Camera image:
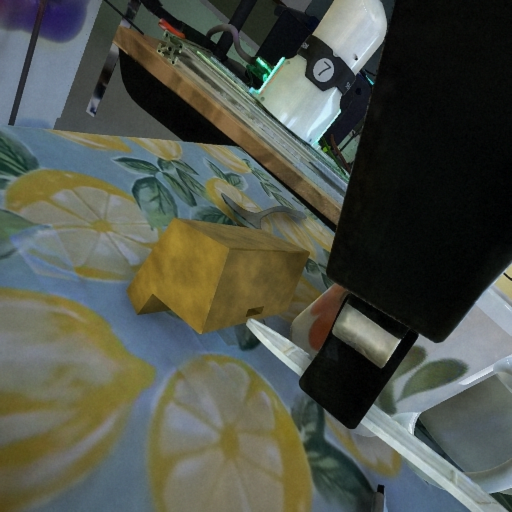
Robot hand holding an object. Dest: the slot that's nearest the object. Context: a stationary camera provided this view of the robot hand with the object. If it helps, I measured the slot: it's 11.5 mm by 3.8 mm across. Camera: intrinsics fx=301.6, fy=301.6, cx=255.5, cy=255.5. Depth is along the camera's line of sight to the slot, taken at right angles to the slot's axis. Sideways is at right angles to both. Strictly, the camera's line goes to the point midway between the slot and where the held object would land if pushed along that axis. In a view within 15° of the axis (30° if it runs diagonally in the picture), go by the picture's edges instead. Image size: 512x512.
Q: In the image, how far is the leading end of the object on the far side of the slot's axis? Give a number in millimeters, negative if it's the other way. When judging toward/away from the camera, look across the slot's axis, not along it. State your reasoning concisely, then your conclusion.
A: Leading end at (247, 320), slot at (255, 311)
Gap along the axis ≈ 0.6 mm
Pushed straight in, it lands at (246, 319)
Its miss has a component of 2.1 px nearer to the camera
Scale that way ≈ 1.14 px/mm
Offset = 2.1 / 1.14 = 1.8 mm
Final answer: -1.8
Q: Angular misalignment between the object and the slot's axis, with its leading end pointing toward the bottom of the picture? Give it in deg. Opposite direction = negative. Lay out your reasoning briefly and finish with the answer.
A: Leading end at (247, 320)
50 mm back along its center line: (355, 404)
If it were straight, that would be at (357, 400)
The difference has a component of 5.4 px toward the bottom of the picture
At about 3.09 px/mm, that's 5.4 / 3.09 = 1.7 mm
Its tail end leans asin(1.7 / 50) = 2° that way, so its leading end points toward the top of the picture
Final answer: -2
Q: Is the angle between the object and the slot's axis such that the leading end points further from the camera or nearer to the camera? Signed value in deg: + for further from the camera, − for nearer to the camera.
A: -5
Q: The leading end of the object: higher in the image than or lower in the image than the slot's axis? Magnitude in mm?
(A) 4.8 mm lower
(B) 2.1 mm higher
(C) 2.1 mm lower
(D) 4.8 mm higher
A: A
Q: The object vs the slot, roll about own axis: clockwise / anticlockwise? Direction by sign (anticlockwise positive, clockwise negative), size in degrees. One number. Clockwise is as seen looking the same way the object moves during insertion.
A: +1
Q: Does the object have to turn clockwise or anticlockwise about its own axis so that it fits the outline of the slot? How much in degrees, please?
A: Clockwise, 1°
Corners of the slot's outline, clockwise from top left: (248, 309), (264, 305), (261, 313), (245, 317)
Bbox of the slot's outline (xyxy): [245, 305, 264, 317]
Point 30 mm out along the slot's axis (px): (313, 352)
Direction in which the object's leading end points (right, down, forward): [-0.74, -0.47, 0.48]
